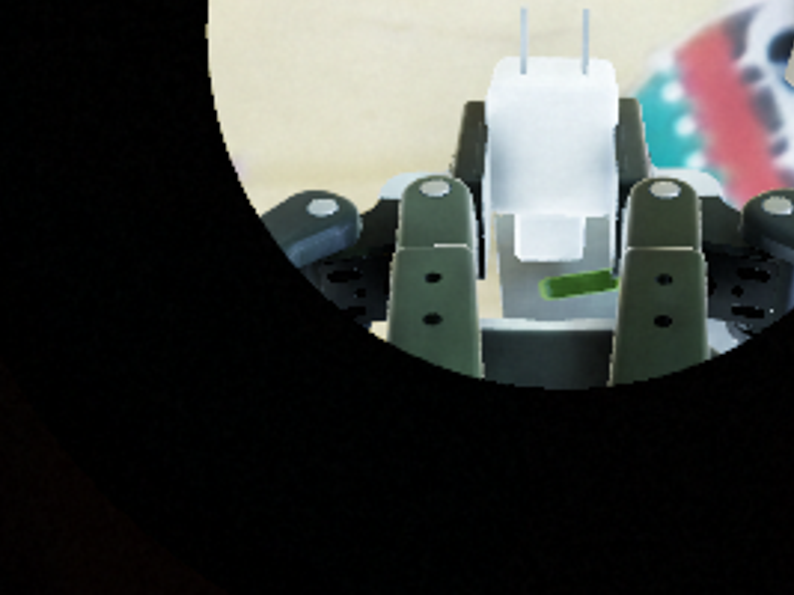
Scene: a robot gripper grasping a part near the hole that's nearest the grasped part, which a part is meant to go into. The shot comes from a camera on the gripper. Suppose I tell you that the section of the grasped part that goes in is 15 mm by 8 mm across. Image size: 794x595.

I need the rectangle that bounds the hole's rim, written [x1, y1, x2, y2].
[543, 268, 621, 299]

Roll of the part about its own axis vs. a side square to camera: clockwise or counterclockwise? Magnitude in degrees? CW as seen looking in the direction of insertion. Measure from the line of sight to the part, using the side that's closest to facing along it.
clockwise, 1 deg

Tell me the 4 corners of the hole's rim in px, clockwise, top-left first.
(543, 279), (614, 268), (621, 288), (546, 299)

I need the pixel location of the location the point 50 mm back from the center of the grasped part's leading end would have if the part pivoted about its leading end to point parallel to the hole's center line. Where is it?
(521, 39)

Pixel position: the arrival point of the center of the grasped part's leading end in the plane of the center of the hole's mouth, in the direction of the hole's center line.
(550, 273)

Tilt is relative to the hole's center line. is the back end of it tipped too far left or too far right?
right

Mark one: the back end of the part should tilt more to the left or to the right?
left

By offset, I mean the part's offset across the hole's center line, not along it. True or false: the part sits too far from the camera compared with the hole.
True

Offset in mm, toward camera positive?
-6.7 mm

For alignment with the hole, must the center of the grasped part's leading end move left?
no

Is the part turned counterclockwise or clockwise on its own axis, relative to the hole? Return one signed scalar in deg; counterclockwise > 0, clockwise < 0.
-7

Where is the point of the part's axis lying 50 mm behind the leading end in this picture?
(554, 38)

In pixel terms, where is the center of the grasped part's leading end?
(548, 255)

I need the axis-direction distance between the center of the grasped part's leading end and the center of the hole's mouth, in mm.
4.7 mm

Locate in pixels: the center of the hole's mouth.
(581, 284)
